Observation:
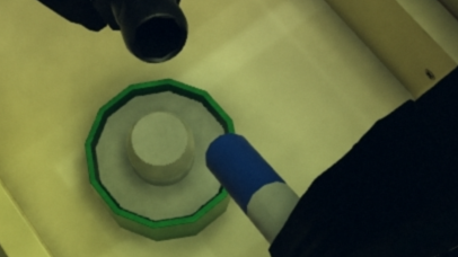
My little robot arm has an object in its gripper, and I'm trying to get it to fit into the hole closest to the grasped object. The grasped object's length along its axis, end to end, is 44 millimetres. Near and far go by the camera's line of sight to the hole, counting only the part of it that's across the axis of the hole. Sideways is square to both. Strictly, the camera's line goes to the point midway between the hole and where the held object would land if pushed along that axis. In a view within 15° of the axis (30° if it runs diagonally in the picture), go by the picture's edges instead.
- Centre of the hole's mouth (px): (158, 39)
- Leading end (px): (224, 151)
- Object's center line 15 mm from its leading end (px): (264, 197)
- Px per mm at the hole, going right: 4.8
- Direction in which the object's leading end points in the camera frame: [-0.32, -0.43, 0.85]
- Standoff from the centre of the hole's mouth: 34.9 mm
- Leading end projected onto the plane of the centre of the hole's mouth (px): (177, 48)
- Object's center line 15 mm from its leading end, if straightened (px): (249, 205)

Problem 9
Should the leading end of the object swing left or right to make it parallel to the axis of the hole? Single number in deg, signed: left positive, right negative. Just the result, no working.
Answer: -11

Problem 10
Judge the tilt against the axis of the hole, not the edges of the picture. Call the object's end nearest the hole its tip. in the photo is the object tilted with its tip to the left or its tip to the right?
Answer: left

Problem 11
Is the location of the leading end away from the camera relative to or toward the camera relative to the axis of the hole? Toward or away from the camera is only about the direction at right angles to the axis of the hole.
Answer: Away

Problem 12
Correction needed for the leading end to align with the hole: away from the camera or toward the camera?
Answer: Toward
